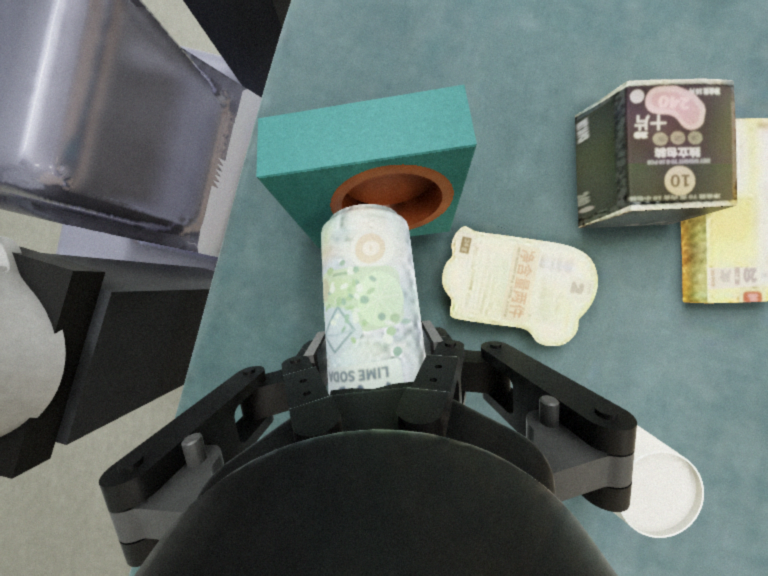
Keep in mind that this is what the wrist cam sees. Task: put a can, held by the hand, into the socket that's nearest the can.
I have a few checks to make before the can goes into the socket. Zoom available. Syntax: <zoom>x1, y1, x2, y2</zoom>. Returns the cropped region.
<zoom>190, 70, 570, 450</zoom>
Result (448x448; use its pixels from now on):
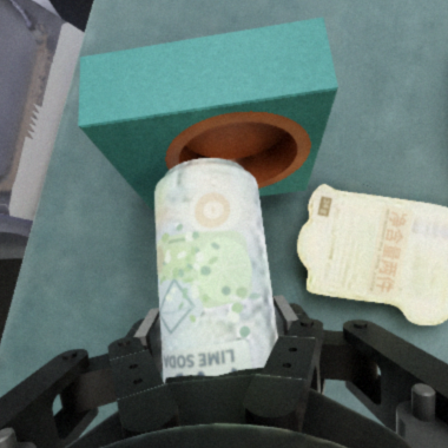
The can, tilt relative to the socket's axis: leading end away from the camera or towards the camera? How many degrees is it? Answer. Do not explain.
Towards, 0.7 degrees
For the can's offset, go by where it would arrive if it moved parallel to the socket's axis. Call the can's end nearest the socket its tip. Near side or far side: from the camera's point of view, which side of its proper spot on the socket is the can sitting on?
Far side
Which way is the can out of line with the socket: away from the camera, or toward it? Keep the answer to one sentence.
It is out of line away from the camera.
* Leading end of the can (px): (205, 178)
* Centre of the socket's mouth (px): (238, 160)
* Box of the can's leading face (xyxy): [163, 156, 246, 196]
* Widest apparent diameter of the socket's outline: 119 px
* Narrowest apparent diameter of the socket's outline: 64 px
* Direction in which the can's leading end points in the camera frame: [-0.10, -0.97, 0.24]
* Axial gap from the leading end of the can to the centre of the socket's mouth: 4 mm
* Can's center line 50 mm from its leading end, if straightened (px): (212, 268)
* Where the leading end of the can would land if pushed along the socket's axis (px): (205, 172)
